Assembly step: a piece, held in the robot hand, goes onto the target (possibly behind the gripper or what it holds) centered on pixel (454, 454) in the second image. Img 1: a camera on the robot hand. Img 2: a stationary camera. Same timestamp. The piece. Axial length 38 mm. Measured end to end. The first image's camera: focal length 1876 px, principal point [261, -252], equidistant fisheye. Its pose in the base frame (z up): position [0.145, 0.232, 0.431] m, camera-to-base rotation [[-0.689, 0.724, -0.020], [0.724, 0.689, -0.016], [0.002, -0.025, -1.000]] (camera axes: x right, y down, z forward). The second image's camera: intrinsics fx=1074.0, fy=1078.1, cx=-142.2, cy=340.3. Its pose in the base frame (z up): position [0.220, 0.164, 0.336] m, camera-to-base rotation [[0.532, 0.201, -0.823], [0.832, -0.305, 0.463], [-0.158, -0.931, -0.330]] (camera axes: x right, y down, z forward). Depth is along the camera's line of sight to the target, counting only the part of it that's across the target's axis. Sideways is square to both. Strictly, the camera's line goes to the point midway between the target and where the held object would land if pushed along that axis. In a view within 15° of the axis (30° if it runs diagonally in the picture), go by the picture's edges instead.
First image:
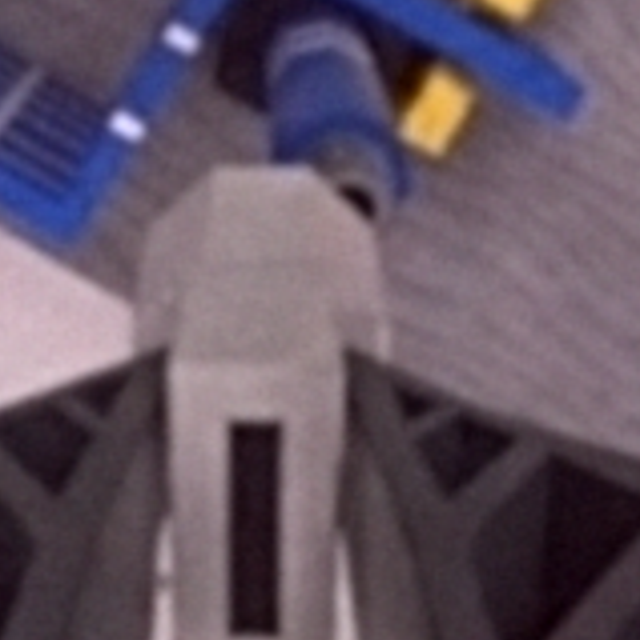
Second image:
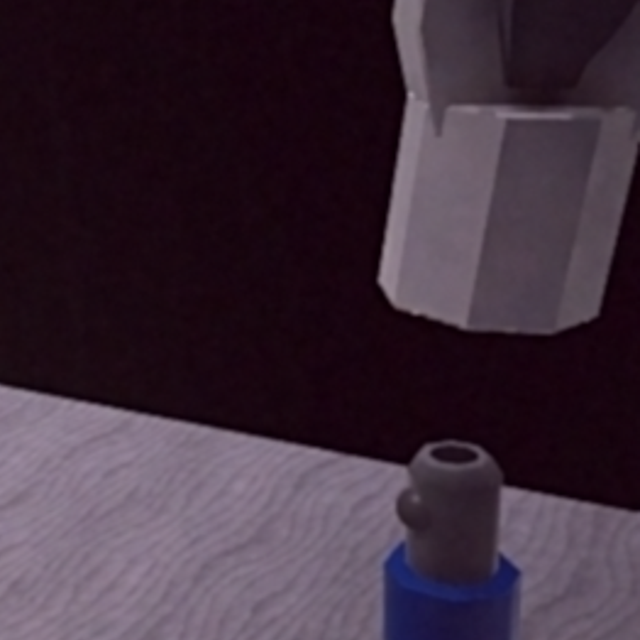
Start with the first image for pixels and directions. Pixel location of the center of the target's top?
[349, 210]

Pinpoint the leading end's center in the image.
[260, 269]

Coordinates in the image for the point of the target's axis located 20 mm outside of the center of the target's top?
[363, 271]

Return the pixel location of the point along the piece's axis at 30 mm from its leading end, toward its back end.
[256, 463]

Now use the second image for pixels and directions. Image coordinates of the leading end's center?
[482, 300]

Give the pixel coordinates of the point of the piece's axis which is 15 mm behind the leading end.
[515, 133]

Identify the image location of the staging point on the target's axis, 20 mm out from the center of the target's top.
[459, 266]

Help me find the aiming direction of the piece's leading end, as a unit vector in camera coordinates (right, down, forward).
[0.03, 0.93, 0.37]

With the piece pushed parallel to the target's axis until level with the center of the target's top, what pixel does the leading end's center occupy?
[475, 489]

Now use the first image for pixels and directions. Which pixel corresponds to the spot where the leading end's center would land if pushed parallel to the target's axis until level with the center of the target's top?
[260, 211]

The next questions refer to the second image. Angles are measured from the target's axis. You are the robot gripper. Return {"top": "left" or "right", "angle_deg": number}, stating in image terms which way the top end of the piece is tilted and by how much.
{"top": "right", "angle_deg": 8}

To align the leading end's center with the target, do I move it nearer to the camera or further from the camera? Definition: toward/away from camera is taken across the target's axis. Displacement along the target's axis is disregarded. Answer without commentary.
further
